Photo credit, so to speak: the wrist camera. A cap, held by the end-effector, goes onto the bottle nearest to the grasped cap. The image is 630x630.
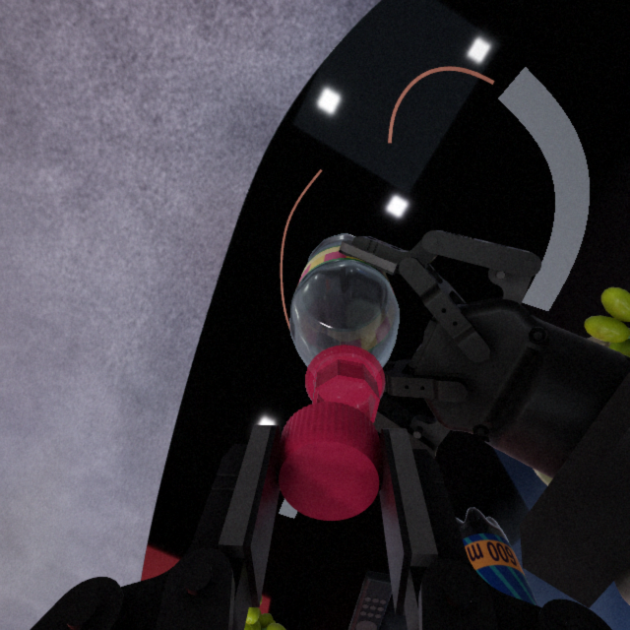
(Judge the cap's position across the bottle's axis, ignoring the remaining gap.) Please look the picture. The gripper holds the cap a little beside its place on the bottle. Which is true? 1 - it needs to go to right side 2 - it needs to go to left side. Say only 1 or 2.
1
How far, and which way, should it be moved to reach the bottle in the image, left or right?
5.1 mm right
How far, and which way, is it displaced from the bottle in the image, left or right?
5.1 mm left
